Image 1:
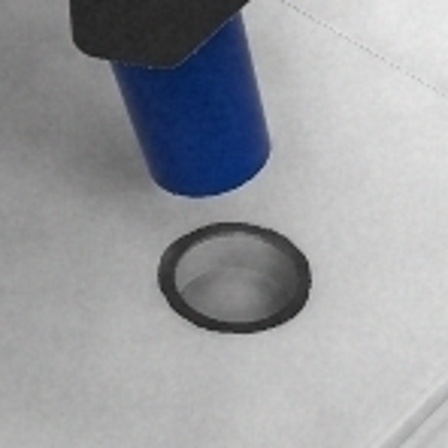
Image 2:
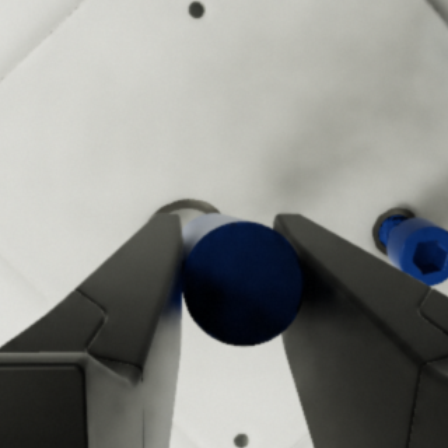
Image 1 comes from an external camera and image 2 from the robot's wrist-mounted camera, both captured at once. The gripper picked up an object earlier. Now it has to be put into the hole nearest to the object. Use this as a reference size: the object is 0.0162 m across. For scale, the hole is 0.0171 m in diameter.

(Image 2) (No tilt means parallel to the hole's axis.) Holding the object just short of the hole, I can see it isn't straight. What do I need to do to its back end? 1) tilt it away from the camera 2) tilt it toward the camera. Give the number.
1
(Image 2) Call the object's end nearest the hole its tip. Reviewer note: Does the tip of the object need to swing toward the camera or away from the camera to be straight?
The tip needs to swing 13° toward the camera.
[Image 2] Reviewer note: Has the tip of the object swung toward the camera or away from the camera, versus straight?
The tip has swung 13° away from the camera.
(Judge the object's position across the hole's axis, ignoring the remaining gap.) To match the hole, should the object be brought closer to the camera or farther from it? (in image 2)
Farther
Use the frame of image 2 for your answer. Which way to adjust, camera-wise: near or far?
Far.
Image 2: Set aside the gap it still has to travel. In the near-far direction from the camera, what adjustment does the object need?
Move it farther from the camera.
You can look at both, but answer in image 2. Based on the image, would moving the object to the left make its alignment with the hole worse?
No
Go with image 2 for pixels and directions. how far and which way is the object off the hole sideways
5 mm right
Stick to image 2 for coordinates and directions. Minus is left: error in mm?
5 mm
